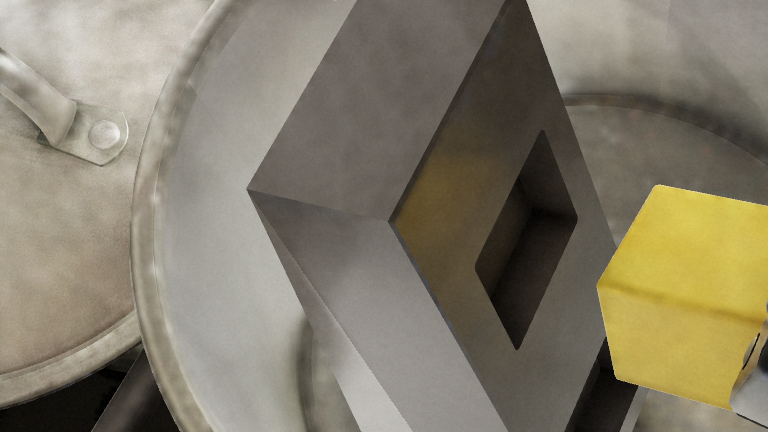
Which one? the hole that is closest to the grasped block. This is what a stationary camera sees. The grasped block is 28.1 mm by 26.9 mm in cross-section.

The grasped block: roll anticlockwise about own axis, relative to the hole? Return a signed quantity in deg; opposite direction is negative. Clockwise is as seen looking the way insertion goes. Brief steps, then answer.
Across its leading end, its midline runs from (603, 334) to (662, 231)
Matched to the hole, that would run from (606, 343) to (660, 222)
So it's rolled about 11° clockwise
Final answer: -11
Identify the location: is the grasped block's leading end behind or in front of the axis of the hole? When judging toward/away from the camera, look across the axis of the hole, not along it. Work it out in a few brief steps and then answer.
Leading end at (633, 281), hole at (529, 241)
Gap along the axis ≈ 19.8 mm
Pushed straight in, it lands at (540, 259)
Its miss has a component of 14.5 px away from the viewer
Scale that way ≈ 2.09 px/mm
Offset = 14.5 / 2.09 = 6.9 mm
Final answer: behind
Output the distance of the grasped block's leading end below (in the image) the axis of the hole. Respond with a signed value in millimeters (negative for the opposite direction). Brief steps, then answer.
Leading end at (633, 281), hole at (529, 241)
Gap along the axis ≈ 19.8 mm
Pushed straight in, it lands at (540, 259)
Its miss has a component of 15.1 px toward the bottom of the picture
Scale that way ≈ 5.13 px/mm
Offset = 15.1 / 5.13 = 2.9 mm
Final answer: 2.9
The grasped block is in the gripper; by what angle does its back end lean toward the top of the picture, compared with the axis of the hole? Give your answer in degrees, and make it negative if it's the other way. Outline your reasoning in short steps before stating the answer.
Leading end at (633, 281)
20 mm back along its center line: (735, 305)
If it were straight, that would be at (735, 305)
The difference has a component of 0.3 px toward the bottom of the picture
At about 5.47 px/mm, that's 0.3 / 5.47 = 0.1 mm
Its back end leans asin(0.1 / 20) = 0° that way
Final answer: 0
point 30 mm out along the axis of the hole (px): (676, 275)
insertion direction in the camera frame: [-0.84, -0.19, 0.50]
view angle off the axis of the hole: 66 degrees
